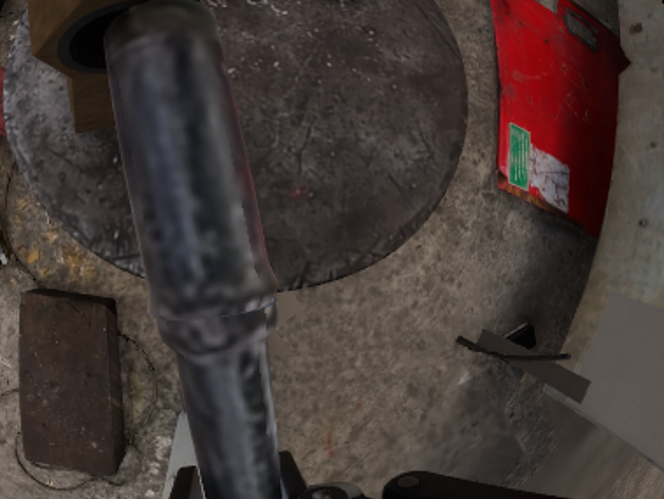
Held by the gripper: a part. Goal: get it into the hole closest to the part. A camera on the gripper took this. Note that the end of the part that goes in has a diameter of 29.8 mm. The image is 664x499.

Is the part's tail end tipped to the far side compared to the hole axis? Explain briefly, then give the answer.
If it were straight, the part would be seen about 58° from end-on
It's seen about 55° from end-on
Its tail end leans 58 - 55 = 3° to the near side, so its leading end points to the far side
=> no
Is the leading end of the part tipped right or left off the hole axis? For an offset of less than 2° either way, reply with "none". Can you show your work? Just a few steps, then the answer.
Leading end at [159, 32]
50 mm back along its center line: [196, 205]
If it were straight, that would be at [199, 205]
The difference has a component of 3.7 px left
At about 4.18 px/mm, that's 3.7 / 4.18 = 0.9 mm
Its tail end leans asin(0.9 / 50) = 1° that way, so its leading end points right
=> none
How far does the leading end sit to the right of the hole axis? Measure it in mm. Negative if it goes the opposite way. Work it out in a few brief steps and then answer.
Leading end at [159, 32], hole at [126, 40]
Gap along the axis ≈ 1.2 mm
Pushed straight in, it lands at [159, 28]
Its miss has a component of 34.8 px right
Scale that way ≈ 3.83 px/mm
Offset = 34.8 / 3.83 = 9.1 mm
=> 9.1
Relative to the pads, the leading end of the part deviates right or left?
left
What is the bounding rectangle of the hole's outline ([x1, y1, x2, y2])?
[68, 7, 183, 68]
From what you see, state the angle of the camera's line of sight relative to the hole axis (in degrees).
58°
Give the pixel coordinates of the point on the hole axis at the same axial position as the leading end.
[126, 44]
